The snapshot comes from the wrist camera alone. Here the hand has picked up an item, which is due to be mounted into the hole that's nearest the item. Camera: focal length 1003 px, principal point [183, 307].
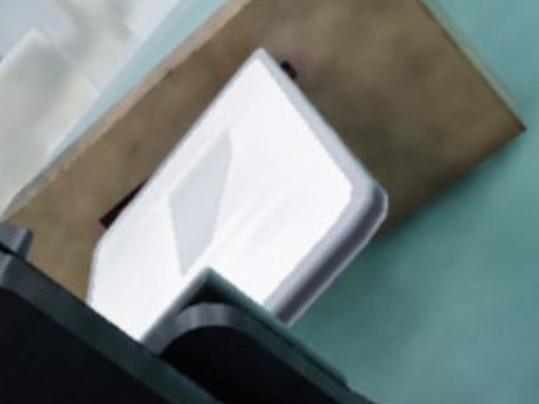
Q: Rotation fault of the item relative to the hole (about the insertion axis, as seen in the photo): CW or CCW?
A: CCW
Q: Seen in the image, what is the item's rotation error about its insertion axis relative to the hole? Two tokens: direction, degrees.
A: anticlockwise 7
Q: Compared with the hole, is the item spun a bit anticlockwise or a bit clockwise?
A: anticlockwise
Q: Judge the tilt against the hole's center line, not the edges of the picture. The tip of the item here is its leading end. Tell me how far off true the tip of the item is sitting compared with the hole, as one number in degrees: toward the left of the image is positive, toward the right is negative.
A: 6°
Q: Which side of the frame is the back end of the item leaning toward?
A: Right
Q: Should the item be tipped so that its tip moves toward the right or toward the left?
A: Its tip should move toward the right.
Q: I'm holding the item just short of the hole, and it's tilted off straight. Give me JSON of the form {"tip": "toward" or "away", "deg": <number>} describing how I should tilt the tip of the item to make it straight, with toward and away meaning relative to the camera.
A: {"tip": "toward", "deg": 12}
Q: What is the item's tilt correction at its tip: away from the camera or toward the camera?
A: The tip needs 12° toward the camera.
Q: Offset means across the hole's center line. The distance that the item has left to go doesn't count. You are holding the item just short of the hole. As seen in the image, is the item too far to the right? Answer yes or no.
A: No
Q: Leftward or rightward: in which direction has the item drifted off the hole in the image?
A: Leftward
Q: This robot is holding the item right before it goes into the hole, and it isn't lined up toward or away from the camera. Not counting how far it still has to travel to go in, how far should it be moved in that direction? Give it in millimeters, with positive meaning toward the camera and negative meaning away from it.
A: -2 mm
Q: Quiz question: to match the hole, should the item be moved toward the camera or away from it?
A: Away from it
